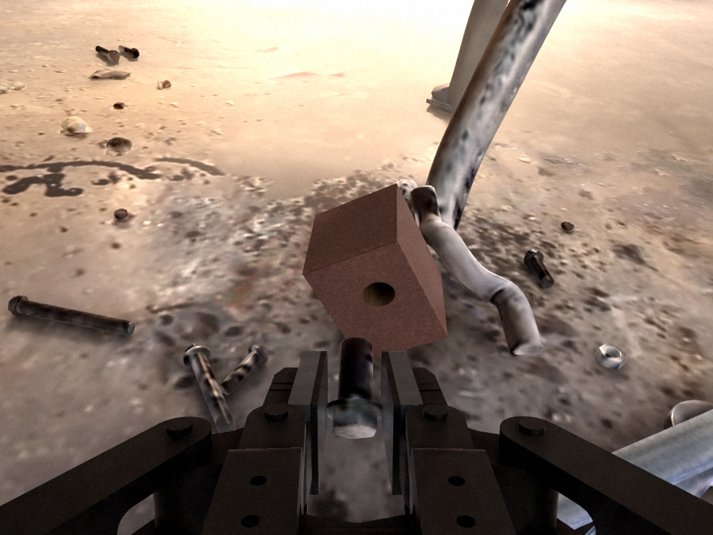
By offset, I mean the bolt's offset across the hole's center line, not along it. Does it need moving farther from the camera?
Yes.

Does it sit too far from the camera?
No.

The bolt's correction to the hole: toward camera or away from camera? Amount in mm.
Away from camera, 2 mm.

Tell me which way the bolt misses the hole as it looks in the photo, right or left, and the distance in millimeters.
Left, 6 millimeters

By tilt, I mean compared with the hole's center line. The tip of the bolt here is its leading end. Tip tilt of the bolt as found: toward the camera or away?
As found, the tip is tilted 16.6° toward the camera.

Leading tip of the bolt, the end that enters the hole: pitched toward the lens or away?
Toward the lens
